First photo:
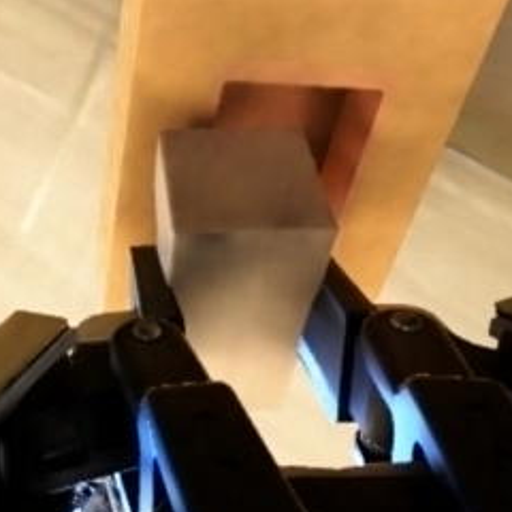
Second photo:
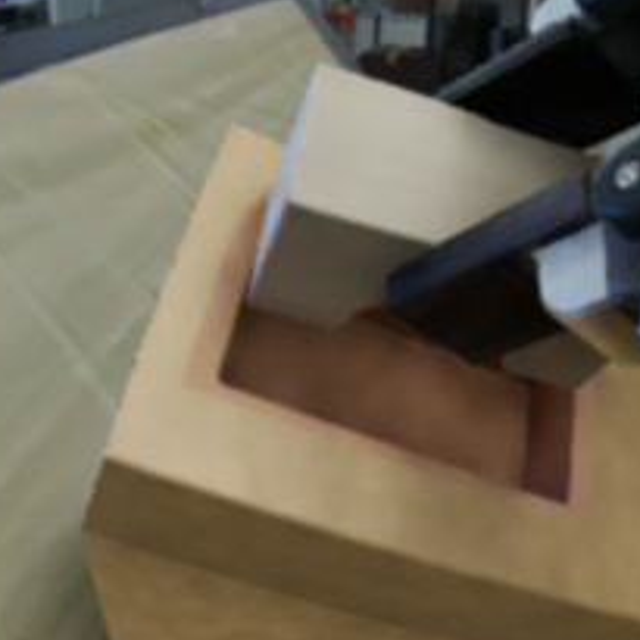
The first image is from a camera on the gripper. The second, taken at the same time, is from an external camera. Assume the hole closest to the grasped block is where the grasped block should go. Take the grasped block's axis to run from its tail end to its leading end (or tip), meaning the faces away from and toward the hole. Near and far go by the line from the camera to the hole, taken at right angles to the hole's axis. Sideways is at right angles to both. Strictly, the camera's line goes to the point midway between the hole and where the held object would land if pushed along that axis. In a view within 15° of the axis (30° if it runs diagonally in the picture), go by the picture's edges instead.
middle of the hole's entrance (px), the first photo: [269, 208]
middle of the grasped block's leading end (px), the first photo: [213, 230]
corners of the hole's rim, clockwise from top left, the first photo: [223, 79], [385, 90], [306, 309], [176, 303]
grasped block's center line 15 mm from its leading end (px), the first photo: [224, 281]
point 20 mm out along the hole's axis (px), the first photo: [288, 267]
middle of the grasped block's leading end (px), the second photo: [426, 281]
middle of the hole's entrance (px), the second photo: [419, 363]
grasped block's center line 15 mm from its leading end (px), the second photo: [460, 234]
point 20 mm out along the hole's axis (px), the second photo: [475, 308]
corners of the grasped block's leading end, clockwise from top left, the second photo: [275, 173], [574, 263], [578, 392], [244, 307]
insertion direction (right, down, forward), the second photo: [-0.48, 0.43, 0.77]
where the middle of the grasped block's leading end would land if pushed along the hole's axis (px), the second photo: [413, 296]
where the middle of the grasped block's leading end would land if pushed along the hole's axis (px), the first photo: [210, 215]

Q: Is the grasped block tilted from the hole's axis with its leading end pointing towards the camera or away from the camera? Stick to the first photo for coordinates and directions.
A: towards

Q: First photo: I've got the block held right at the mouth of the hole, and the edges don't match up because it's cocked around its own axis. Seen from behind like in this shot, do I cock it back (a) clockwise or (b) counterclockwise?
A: a

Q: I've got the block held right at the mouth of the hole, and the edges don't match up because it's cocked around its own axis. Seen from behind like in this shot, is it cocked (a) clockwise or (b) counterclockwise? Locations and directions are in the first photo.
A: b

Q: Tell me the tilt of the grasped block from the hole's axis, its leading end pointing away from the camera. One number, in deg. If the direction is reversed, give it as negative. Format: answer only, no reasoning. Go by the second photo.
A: +4

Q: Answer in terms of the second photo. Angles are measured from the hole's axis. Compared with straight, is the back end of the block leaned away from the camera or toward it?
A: Toward the camera
